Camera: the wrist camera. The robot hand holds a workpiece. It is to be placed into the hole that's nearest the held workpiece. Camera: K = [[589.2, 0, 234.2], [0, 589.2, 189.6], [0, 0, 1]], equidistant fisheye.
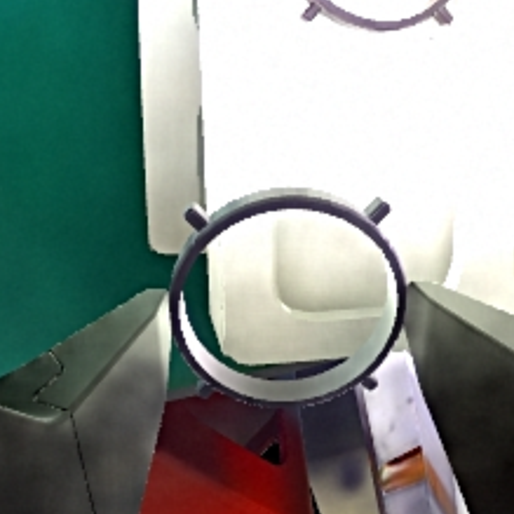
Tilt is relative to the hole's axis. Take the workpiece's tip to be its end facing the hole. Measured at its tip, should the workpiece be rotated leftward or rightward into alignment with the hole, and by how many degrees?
Leftward, 6°
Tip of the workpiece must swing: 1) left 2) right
1
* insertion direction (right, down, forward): [-0.11, -0.17, 0.98]
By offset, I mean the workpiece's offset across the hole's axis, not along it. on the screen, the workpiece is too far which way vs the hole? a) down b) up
a
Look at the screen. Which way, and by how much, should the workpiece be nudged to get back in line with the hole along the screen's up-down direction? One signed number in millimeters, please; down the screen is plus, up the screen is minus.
-11.1 mm
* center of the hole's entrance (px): [374, 215]
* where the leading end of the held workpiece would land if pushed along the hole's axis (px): [269, 264]
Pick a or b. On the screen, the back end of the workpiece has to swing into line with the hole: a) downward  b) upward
b
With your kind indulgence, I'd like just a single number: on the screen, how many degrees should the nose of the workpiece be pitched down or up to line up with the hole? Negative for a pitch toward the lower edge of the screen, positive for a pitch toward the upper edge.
-7°
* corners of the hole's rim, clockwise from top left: [269, 106], [471, 107], [459, 308], [270, 325]
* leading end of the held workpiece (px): [286, 296]
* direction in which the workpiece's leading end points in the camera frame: [0.00, -0.28, 0.96]
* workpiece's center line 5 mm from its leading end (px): [288, 307]
